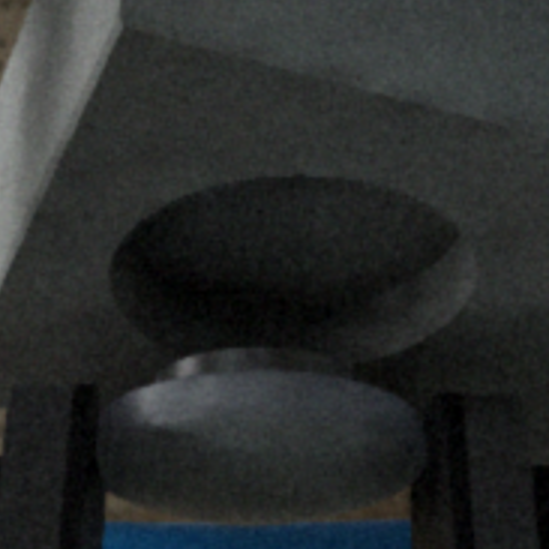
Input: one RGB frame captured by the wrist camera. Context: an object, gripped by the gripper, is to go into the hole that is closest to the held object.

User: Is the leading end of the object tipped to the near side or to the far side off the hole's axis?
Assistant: near side
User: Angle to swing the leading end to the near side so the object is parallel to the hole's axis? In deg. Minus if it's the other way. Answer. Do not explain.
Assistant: -6
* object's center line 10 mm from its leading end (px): x=257, y=496
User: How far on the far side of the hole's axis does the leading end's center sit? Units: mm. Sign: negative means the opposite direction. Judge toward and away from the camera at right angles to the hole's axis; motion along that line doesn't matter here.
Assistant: 14
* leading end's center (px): x=257, y=389
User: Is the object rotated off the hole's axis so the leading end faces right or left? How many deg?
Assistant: 0°
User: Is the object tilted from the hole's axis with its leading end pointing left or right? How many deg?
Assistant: 0°
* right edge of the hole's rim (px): x=474, y=280
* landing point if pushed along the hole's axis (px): x=256, y=363
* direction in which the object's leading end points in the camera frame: [-0.02, -0.89, 0.46]
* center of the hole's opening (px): x=292, y=284
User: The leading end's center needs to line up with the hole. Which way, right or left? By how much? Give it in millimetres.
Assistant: right, 3 mm
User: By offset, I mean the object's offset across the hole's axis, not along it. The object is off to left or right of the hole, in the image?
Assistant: Left
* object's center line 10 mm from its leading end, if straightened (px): x=258, y=491
